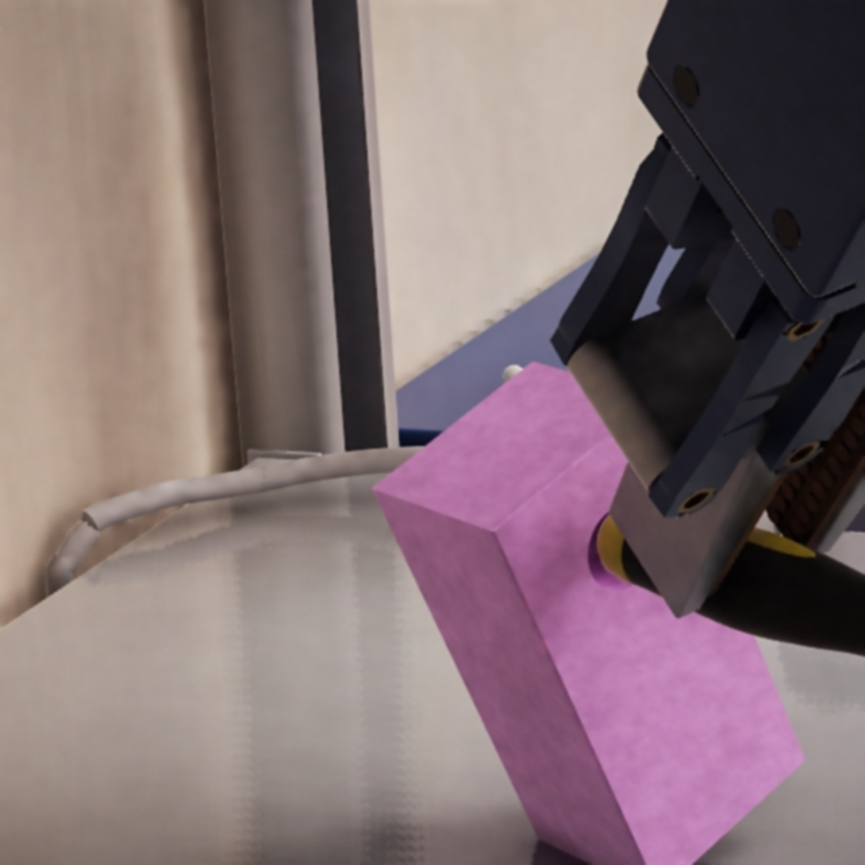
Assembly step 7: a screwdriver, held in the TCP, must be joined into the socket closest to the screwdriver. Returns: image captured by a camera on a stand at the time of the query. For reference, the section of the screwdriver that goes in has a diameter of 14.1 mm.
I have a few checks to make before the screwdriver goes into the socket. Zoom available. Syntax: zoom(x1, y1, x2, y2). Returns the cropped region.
zoom(445, 300, 865, 720)
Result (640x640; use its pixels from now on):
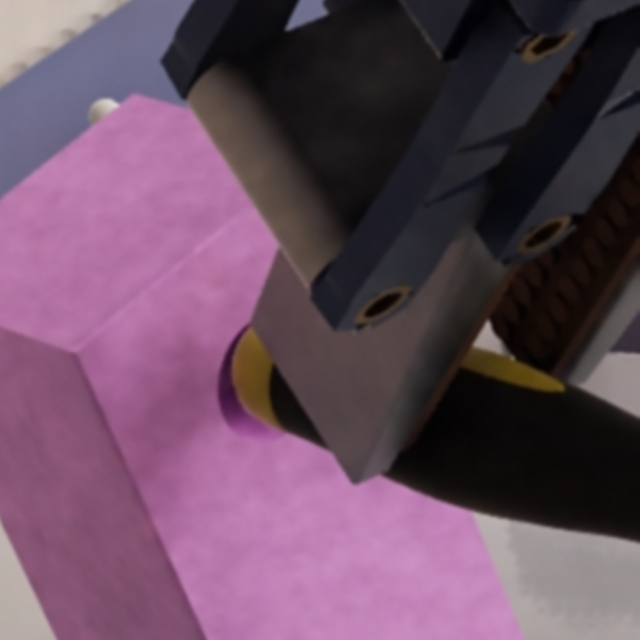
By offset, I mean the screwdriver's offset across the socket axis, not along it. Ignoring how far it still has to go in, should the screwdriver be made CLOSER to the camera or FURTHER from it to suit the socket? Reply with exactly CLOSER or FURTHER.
FURTHER
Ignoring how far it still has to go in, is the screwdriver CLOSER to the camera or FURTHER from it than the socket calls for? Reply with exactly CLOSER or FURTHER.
CLOSER
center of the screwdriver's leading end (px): [261, 360]
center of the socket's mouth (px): [270, 377]
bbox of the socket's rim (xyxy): [218, 311, 321, 442]
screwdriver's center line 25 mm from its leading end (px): [411, 409]
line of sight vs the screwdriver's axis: 43°
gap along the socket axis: 5.9 mm
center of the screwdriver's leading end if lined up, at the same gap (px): [303, 388]
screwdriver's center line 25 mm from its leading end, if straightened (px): [410, 410]
